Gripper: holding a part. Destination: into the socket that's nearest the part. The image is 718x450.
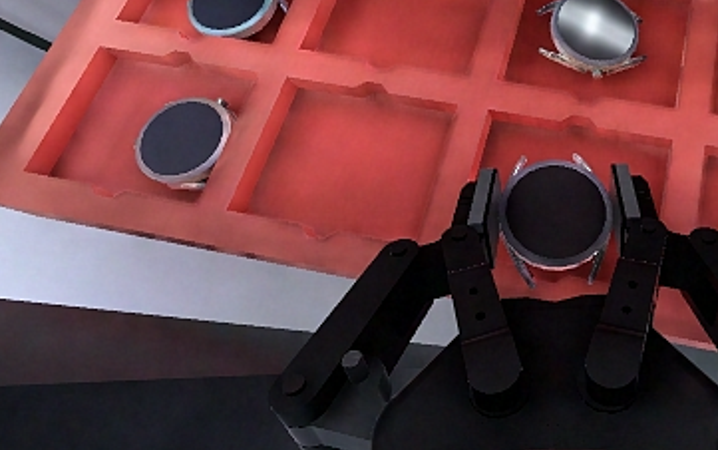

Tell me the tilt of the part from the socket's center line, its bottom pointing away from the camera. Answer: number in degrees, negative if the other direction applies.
-3

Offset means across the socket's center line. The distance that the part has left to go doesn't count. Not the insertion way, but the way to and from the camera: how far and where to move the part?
16 mm farther from the camera

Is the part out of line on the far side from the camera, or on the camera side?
On the camera side, 16 mm.

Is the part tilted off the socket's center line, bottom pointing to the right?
No

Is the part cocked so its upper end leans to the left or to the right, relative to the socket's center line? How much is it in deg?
7° right

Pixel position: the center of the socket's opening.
[564, 193]

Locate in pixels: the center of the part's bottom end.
[554, 219]

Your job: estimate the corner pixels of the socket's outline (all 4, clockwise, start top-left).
[490, 100], [674, 130], [650, 301], [444, 261]

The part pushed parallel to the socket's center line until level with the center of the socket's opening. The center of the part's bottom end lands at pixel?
[557, 228]

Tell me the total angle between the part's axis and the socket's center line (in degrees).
8
